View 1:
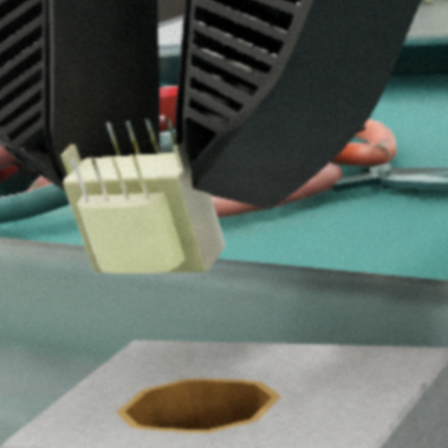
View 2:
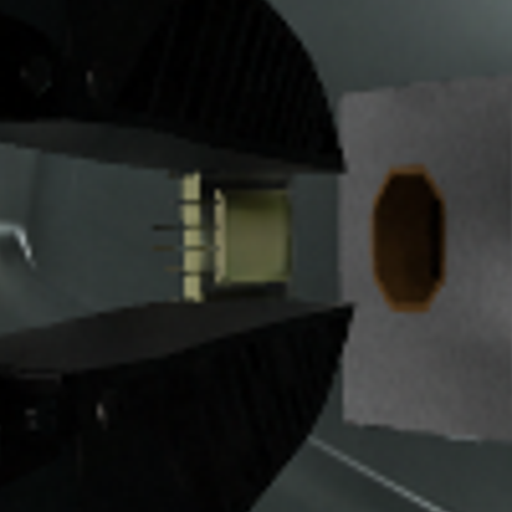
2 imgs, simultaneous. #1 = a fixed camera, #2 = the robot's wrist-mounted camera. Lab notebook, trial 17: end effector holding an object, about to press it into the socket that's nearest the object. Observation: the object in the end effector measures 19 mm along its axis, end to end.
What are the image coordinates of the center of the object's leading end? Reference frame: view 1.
(159,261)
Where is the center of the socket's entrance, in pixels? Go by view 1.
(197,404)
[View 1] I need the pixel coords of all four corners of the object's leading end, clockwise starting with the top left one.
(114,248), (228,247), (207,274), (92,274)
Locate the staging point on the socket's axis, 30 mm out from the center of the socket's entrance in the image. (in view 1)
(157,198)
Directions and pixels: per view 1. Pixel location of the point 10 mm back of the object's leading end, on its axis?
(138,196)
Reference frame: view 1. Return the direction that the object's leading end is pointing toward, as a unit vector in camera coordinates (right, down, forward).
[0.32, 0.85, 0.42]
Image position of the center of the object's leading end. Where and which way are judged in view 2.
(286,236)
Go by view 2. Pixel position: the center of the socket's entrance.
(407,239)
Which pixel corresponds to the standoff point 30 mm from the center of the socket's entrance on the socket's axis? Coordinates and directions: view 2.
(245,240)
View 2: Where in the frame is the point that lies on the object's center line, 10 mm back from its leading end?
(221,237)
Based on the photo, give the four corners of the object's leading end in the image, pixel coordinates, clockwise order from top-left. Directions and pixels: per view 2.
(276,174), (295,172), (297,300), (278,298)
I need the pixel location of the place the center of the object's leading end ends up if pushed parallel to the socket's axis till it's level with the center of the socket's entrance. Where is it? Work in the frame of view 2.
(400,235)
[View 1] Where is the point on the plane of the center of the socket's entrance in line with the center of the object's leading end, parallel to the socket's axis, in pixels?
(188,408)
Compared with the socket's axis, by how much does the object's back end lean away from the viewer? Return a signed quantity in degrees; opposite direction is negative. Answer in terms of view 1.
-11
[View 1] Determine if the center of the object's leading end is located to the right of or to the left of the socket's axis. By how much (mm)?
left, 1 mm
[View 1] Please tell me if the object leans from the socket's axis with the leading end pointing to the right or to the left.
right
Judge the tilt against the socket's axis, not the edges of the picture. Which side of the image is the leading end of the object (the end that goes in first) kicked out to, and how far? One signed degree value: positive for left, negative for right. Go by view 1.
-6°
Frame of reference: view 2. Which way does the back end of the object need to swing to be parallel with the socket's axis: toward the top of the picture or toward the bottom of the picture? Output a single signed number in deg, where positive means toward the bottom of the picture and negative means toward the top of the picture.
0
